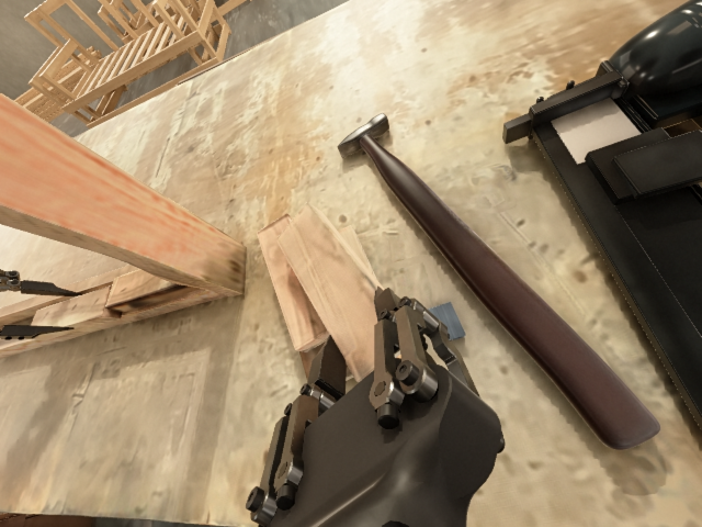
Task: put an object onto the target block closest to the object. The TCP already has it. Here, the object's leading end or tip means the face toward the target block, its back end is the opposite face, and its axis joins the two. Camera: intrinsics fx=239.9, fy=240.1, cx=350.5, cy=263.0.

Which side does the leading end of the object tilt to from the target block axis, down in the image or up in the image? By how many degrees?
6.5 degrees up

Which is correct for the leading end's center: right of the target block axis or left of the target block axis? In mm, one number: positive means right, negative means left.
-1.2

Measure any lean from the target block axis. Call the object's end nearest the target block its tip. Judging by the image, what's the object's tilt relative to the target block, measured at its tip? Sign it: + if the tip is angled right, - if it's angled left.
13.5°

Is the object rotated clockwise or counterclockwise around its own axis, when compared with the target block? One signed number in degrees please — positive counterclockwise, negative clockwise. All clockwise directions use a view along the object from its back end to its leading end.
13.6

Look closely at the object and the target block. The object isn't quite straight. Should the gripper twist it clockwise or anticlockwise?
clockwise

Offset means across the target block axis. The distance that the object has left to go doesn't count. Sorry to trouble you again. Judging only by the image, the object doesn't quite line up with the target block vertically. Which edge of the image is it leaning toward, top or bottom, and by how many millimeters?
Bottom, 2.3 mm

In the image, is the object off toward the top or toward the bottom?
Bottom
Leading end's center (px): (343, 281)
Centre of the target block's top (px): (355, 290)
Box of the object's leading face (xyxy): [291, 211, 422, 378]
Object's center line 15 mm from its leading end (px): (333, 278)
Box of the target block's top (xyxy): [315, 224, 410, 376]
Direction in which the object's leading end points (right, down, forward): [0.52, 0.24, 0.82]
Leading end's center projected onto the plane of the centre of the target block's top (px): (354, 292)
